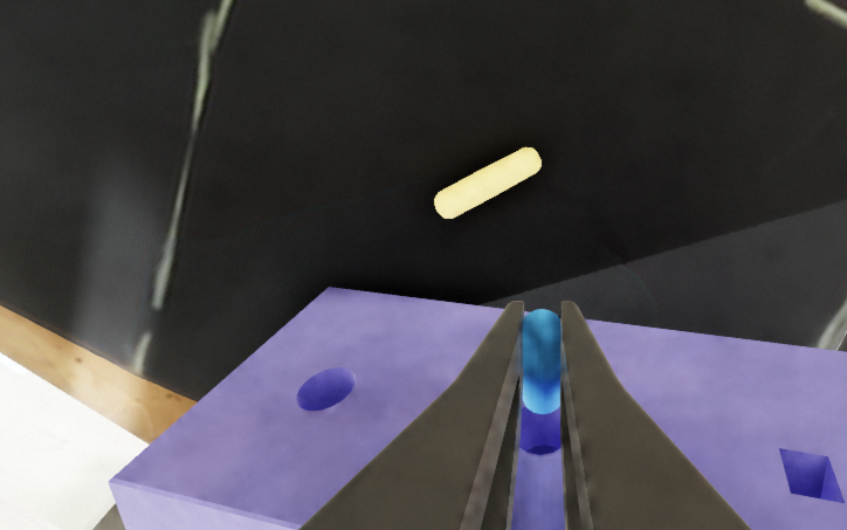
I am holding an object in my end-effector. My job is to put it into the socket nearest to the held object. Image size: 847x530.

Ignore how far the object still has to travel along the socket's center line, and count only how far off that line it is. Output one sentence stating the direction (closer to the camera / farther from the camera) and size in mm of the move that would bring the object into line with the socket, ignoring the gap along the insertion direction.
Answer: Move it 4 mm farther from the camera.
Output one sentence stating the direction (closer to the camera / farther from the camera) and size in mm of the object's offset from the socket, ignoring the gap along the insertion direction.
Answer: The object is 4 mm closer to the camera.
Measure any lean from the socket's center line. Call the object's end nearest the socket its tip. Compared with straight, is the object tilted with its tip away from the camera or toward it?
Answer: It's tilted with its tip away from the camera.
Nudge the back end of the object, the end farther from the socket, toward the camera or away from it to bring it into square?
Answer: Away from it
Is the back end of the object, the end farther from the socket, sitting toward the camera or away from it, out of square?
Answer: Toward the camera
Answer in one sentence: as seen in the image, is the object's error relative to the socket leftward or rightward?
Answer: Its error is rightward.
